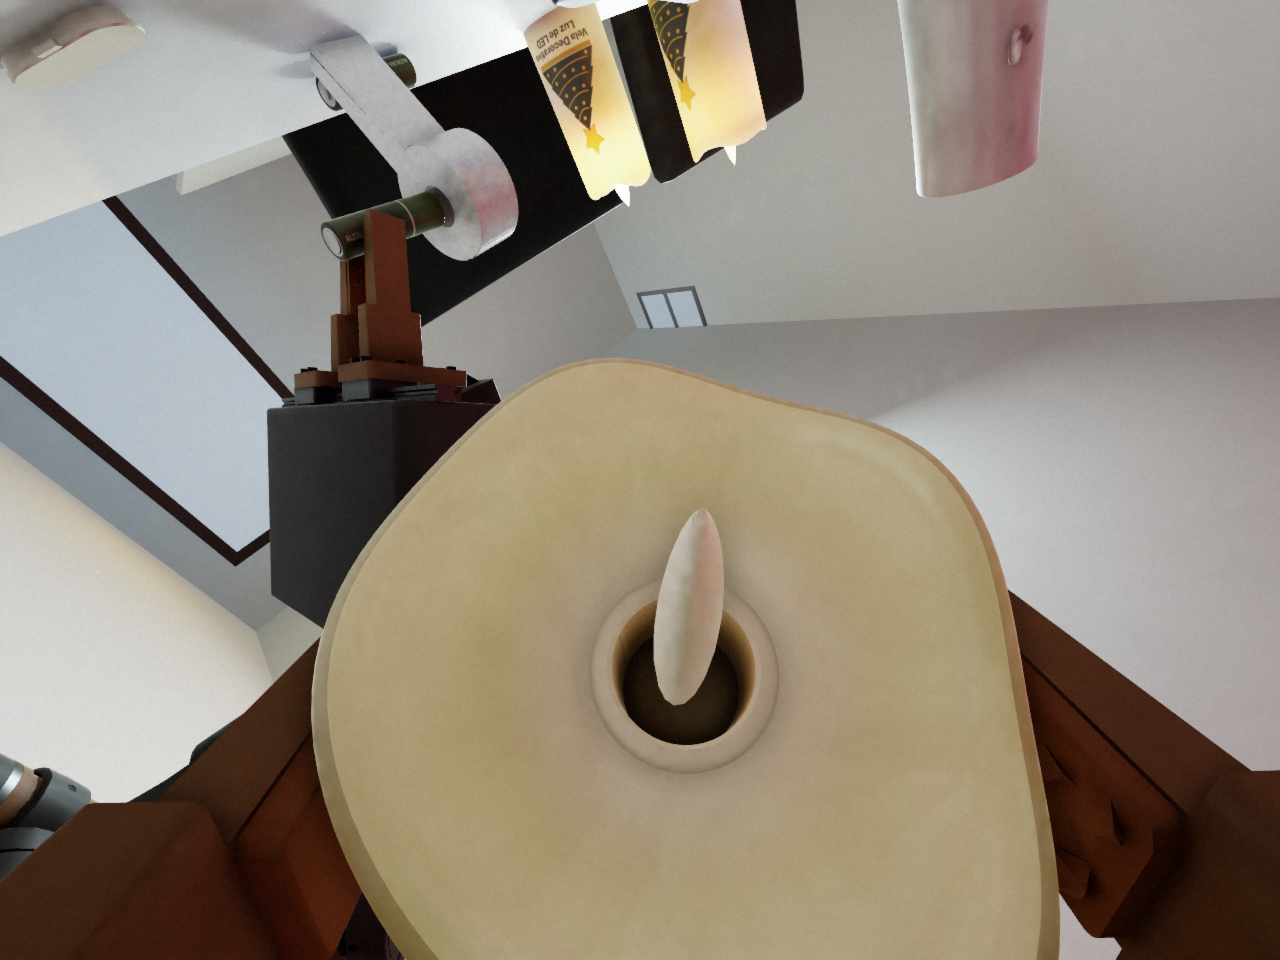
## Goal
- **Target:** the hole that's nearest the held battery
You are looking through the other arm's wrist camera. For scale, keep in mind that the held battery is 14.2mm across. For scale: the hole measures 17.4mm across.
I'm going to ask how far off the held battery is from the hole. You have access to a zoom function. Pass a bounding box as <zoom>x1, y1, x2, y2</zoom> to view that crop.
<zoom>300, 110, 490, 300</zoom>
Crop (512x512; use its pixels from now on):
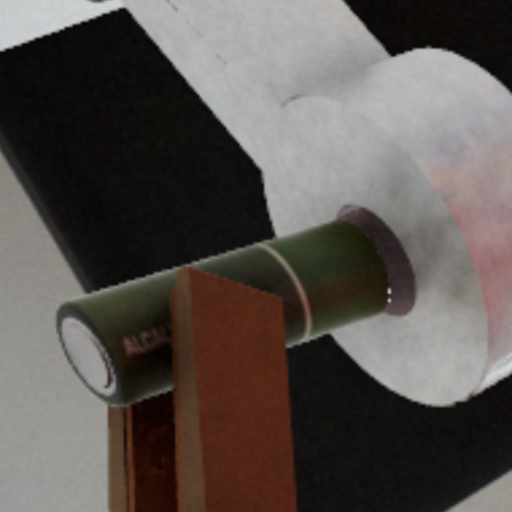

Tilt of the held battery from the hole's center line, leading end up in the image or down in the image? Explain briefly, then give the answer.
Leading end at (368, 265)
50 mm back along its center line: (88, 356)
If it were straight, that would be at (111, 391)
The difference has a component of 42.2 px up in the image
At about 8.58 px/mm, that's 42.2 / 8.58 = 4.9 mm
Its back end leans asin(4.9 / 50) = 6° that way, so its leading end points down in the image
=> Down

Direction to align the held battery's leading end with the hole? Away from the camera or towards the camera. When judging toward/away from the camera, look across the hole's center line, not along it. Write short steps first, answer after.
Leading end at (368, 265), hole at (375, 261)
Gap along the axis ≈ 3.5 mm
Pushed straight in, it lands at (383, 257)
Its miss has a component of 9.8 px towards the camera
Scale that way ≈ 3.56 px/mm
Offset = 9.8 / 3.56 = 2.8 mm
=> Away

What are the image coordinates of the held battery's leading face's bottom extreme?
(388, 307)

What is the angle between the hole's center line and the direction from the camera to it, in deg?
54

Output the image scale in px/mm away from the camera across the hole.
3.5

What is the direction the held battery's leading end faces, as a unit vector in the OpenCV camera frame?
[0.55, -0.58, 0.60]

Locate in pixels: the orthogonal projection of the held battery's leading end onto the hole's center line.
(359, 269)
